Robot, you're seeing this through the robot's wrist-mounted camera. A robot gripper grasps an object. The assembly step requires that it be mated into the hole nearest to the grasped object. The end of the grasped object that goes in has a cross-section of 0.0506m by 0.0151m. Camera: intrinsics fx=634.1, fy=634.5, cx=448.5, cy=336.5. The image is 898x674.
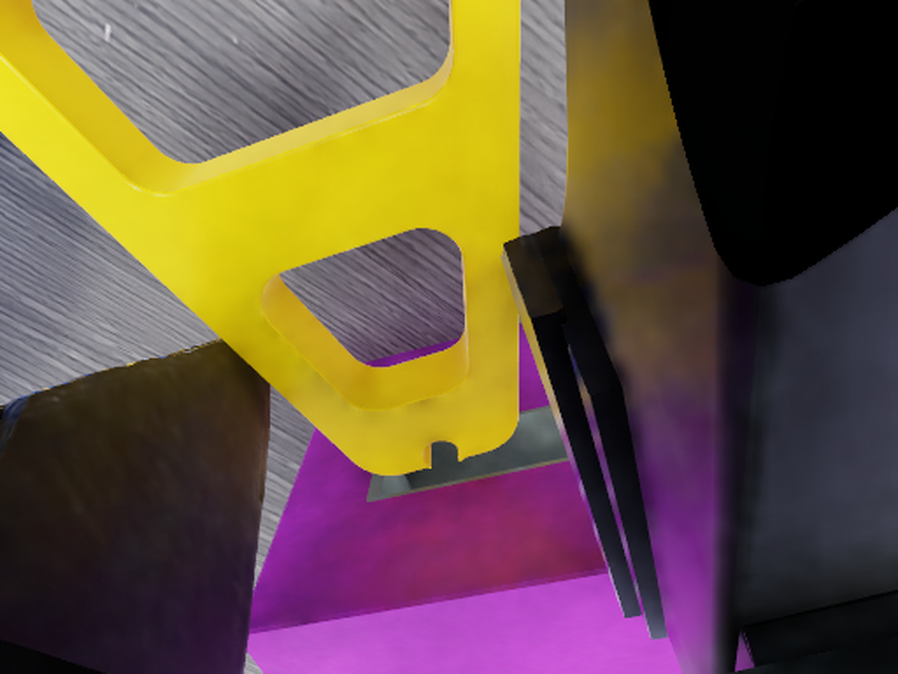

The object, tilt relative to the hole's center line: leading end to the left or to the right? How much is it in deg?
2° right
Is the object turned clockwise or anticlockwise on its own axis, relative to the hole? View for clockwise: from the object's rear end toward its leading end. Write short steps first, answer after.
Across its leading end, its midline runs from [389, 456] to [502, 425]
Matched to the hole, that would run from [389, 454] to [502, 427]
So it's rolled about 3° anticlockwise
So: Anticlockwise
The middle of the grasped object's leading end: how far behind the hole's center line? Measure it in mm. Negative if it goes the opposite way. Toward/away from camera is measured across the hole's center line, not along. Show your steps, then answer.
Leading end at [445, 441], hole at [491, 445]
Gap along the axis ≈ 11.9 mm
Pushed straight in, it lands at [461, 480]
Its miss has a component of 21.2 px toward the viewer
Scale that way ≈ 2.73 px/mm
Offset = 21.2 / 2.73 = 7.8 mm
So: -7.8
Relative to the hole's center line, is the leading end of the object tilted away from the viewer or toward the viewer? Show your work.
If it were straight, the object would be seen about 54° from end-on
It's seen about 50° from end-on
Its rear end leans 54 - 50 = 4° toward the viewer, so its leading end points away from the viewer
So: Away
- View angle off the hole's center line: 52°
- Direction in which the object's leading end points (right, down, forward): [0.32, 0.79, 0.53]
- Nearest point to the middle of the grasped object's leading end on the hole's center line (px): [477, 406]
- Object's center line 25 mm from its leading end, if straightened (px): [406, 347]
